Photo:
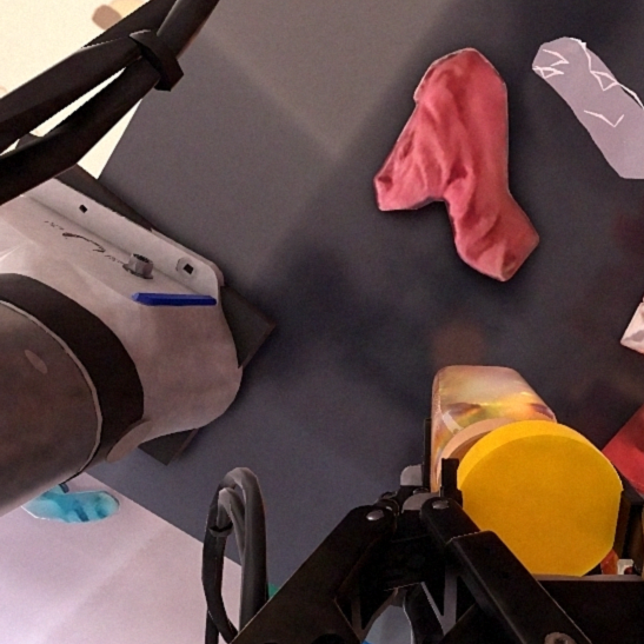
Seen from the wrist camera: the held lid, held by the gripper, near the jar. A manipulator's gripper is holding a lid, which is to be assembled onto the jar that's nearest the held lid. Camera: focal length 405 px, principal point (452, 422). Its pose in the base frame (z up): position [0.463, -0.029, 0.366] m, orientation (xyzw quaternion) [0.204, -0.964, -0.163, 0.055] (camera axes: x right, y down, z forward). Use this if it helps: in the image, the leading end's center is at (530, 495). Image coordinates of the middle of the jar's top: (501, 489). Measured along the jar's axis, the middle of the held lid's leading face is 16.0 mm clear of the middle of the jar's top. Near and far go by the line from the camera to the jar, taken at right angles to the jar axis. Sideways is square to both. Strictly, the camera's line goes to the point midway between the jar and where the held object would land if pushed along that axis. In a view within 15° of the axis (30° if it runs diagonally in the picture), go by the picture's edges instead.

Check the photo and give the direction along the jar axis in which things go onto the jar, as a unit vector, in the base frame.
[0.00, 0.00, -1.00]
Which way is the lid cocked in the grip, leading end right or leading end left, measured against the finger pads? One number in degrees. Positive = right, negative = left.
0
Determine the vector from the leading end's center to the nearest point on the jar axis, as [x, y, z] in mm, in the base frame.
[4.8, 8.9, 0.0]
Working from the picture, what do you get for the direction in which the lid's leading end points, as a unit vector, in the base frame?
[-0.05, 0.05, -1.00]
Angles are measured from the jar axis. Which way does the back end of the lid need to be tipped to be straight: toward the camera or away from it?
The back end needs to be tipped away from the camera.
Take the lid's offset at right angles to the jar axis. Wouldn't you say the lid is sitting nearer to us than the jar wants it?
Yes
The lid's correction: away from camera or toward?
Away from the camera.
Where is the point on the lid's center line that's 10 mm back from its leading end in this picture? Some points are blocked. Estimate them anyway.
(535, 508)
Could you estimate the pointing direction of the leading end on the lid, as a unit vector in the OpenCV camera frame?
[-0.01, -0.28, 0.96]
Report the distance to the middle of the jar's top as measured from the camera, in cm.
17.2 cm
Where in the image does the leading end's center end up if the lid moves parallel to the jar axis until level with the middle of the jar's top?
(521, 476)
